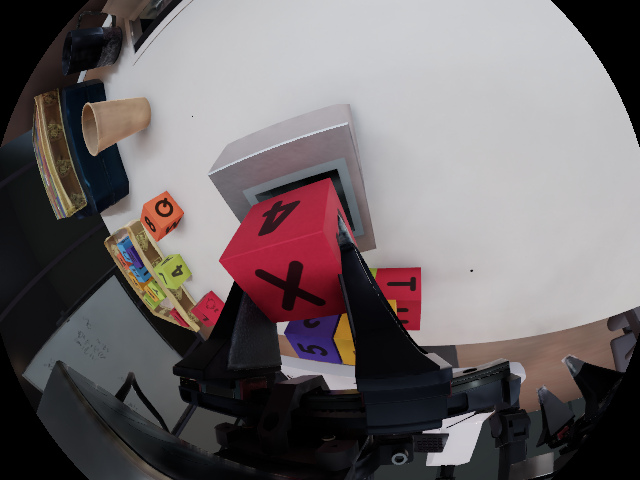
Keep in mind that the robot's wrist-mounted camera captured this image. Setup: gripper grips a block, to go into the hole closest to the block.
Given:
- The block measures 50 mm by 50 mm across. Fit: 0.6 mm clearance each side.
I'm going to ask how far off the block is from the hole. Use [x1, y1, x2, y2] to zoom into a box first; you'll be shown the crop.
[170, 150, 370, 350]
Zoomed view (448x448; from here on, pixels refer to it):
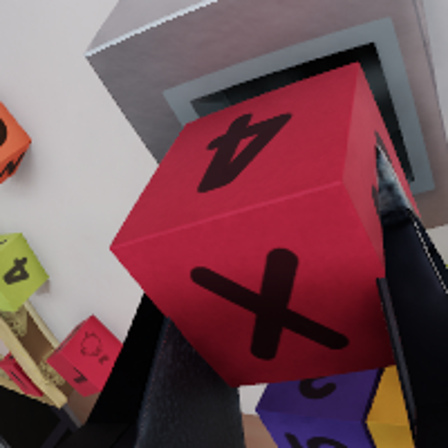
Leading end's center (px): [305, 170]
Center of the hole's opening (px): [310, 143]
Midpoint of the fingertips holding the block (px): [282, 183]
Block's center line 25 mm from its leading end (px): [291, 230]
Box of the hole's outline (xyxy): [189, 41, 415, 221]
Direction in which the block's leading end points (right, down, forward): [0.09, -0.61, 0.79]
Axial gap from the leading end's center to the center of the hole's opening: 9 mm
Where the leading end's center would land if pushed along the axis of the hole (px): [305, 148]
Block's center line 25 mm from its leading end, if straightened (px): [308, 240]
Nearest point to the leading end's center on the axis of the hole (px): [311, 165]
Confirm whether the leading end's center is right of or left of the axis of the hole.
Left
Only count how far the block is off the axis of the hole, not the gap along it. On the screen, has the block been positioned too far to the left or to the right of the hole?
It has been positioned too far to the left.
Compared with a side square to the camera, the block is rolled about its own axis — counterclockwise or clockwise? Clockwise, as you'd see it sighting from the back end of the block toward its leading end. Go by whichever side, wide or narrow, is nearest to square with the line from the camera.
Counterclockwise
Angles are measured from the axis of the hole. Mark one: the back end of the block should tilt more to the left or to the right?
right
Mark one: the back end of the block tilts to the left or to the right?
left
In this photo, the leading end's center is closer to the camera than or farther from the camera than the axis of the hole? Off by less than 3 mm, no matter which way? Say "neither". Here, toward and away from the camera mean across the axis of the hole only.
neither
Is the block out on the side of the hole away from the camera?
Yes
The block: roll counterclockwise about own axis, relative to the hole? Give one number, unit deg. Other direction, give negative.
5.1
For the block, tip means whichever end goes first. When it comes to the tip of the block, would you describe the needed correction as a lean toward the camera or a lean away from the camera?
Toward
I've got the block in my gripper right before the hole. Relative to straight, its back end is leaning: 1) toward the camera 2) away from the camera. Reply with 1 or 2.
1
